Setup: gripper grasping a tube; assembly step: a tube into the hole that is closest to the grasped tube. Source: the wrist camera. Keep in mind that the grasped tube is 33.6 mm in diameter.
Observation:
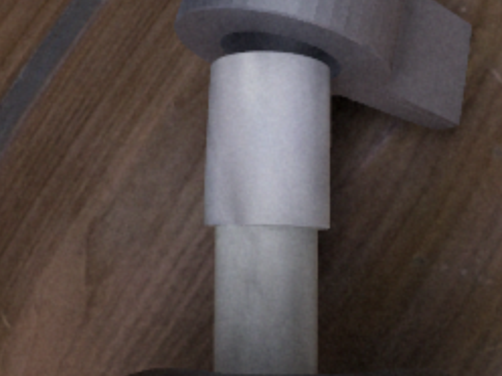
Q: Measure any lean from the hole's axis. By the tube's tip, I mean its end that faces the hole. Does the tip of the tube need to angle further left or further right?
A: Further right

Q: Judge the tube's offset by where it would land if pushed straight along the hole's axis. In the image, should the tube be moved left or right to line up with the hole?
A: Right

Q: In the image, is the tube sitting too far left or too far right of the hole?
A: Left

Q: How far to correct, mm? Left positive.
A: -1.9 mm
